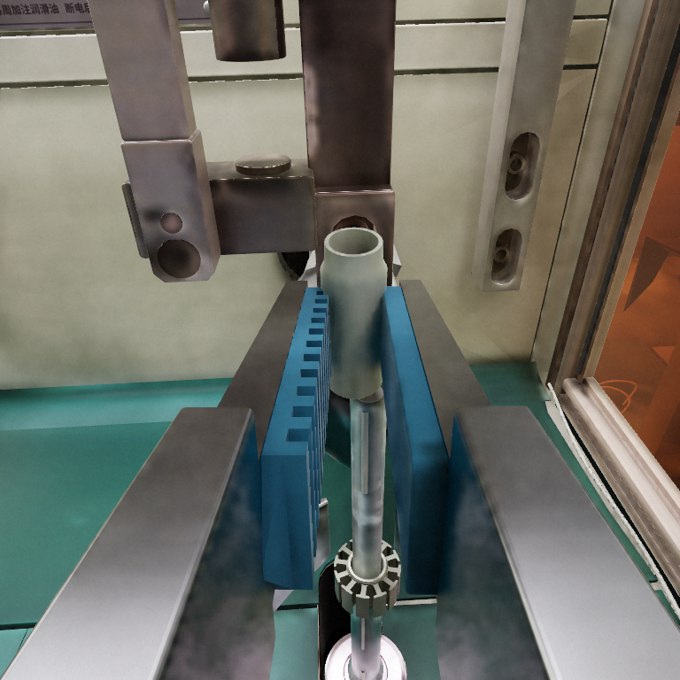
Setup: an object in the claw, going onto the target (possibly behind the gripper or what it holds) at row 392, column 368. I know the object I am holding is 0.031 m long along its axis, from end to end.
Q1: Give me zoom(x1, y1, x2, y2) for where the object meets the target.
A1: zoom(260, 240, 460, 440)
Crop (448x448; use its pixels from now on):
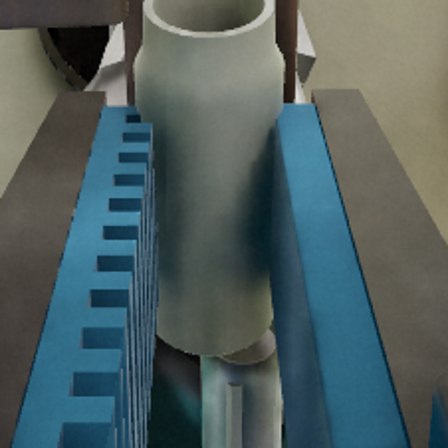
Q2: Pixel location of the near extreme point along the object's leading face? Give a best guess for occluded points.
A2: (209, 359)
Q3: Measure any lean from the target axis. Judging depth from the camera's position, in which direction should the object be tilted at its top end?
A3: Away from the camera's position
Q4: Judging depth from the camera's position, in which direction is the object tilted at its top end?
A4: Toward the camera's position
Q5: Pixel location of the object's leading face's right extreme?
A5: (273, 313)
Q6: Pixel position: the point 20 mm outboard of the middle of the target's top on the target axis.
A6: (245, 145)
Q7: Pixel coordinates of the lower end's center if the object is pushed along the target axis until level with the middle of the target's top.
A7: (210, 340)
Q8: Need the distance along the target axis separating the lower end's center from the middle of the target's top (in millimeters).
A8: 3 mm
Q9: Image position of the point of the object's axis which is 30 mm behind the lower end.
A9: (208, 9)
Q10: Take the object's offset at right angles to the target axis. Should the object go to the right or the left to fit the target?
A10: It should go to the right.
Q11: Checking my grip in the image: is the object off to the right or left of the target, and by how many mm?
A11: Left, 3 mm
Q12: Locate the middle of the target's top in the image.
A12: (243, 341)
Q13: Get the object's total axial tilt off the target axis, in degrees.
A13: 6°
